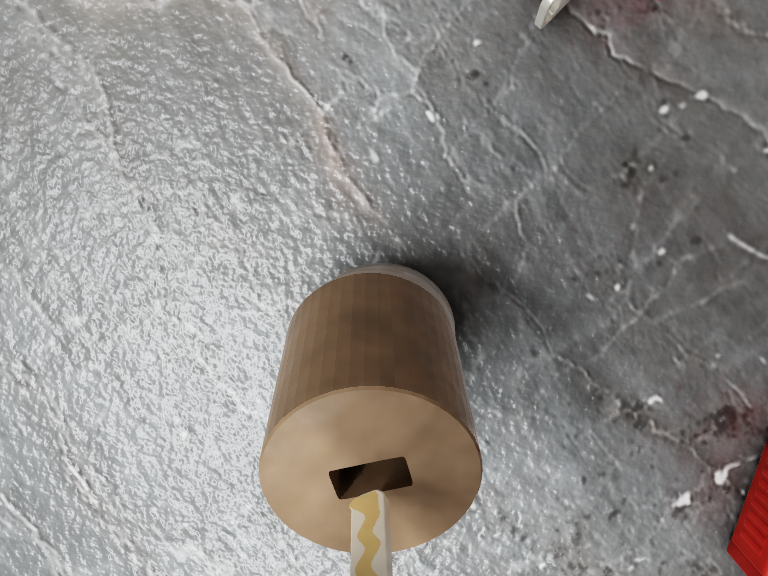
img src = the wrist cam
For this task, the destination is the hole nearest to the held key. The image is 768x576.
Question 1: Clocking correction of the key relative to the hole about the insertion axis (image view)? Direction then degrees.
CW 12 deg
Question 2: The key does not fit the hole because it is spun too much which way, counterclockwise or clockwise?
counterclockwise
